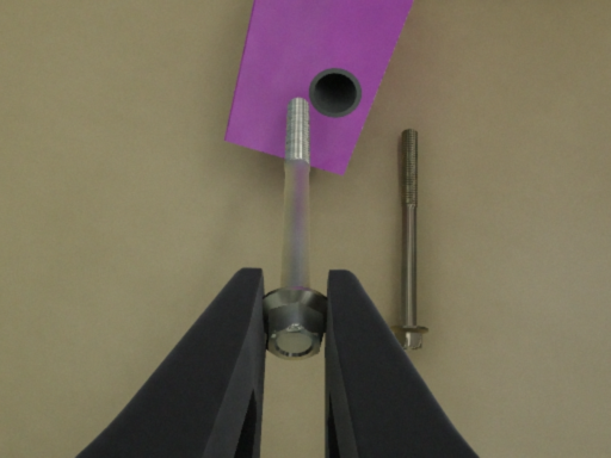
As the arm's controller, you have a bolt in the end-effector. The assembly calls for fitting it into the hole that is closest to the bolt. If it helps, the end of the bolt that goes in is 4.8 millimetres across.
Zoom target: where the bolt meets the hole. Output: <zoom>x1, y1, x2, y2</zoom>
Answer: <zoom>250, 30, 420, 200</zoom>
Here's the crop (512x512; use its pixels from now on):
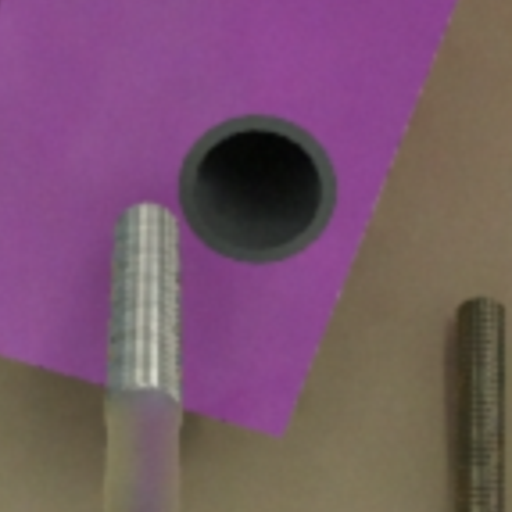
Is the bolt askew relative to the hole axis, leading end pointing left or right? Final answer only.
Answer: Left
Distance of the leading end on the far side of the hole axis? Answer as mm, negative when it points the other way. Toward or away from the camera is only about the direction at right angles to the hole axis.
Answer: +3
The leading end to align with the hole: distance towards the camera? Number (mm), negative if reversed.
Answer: +3
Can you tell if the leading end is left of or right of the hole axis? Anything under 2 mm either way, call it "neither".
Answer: Left
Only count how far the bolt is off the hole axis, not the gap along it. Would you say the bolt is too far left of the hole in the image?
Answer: Yes
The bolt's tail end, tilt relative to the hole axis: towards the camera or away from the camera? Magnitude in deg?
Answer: 0°
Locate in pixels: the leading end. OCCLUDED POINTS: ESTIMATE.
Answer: [147, 229]
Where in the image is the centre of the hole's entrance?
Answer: [257, 191]
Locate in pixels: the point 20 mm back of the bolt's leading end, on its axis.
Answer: [144, 379]
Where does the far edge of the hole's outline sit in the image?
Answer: [245, 249]
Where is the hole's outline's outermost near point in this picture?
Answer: [269, 130]
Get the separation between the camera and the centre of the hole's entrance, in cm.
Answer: 12.0 cm
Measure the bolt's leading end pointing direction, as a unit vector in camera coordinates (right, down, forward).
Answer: [0.00, -0.65, 0.76]
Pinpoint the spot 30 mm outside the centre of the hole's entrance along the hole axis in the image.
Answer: [231, 416]
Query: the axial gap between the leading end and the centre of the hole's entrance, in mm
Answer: 3
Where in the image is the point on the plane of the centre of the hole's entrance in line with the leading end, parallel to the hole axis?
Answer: [150, 212]
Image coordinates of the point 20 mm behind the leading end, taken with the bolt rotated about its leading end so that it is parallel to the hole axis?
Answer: [114, 374]
